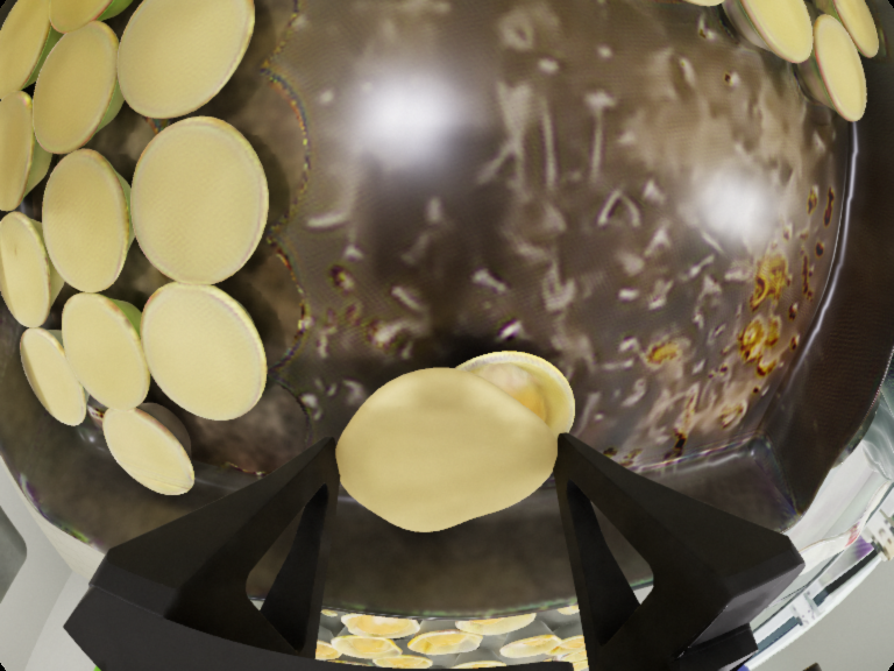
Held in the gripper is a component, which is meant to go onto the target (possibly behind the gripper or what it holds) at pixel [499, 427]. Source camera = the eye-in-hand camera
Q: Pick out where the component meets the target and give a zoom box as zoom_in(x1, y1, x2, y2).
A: zoom_in(270, 221, 720, 671)
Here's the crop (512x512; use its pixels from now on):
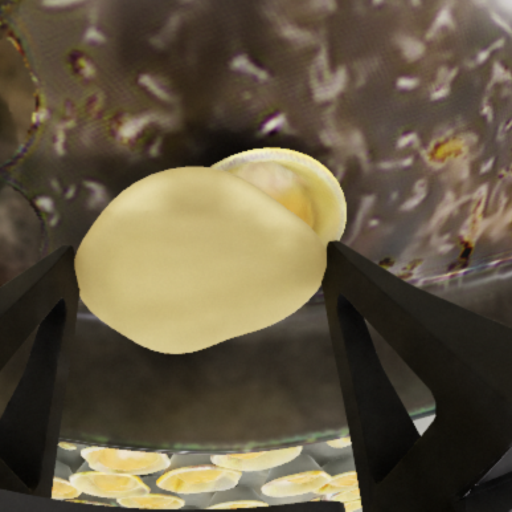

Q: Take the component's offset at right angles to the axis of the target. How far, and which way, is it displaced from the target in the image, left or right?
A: 18 mm left

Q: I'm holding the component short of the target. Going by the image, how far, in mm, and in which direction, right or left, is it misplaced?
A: 18 mm, left

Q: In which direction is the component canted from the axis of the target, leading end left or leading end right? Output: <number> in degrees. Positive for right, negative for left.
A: +5

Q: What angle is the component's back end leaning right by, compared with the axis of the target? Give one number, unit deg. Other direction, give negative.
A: -5

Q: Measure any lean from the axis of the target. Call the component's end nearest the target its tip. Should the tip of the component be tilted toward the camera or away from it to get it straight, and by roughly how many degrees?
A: Away from the camera, 10°

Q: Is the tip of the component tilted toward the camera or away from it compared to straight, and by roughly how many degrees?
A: Toward the camera, 10°

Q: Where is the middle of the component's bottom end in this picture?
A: (201, 263)

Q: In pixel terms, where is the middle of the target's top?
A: (260, 234)

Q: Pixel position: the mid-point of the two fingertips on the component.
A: (200, 264)

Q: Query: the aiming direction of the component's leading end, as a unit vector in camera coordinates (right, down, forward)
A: [-0.01, -0.58, 0.82]

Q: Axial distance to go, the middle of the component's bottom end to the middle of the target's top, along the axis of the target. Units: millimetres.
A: 10 mm

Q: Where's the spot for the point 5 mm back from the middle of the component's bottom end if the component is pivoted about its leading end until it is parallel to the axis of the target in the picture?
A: (202, 276)

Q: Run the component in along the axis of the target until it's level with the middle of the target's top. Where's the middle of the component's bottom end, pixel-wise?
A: (199, 239)
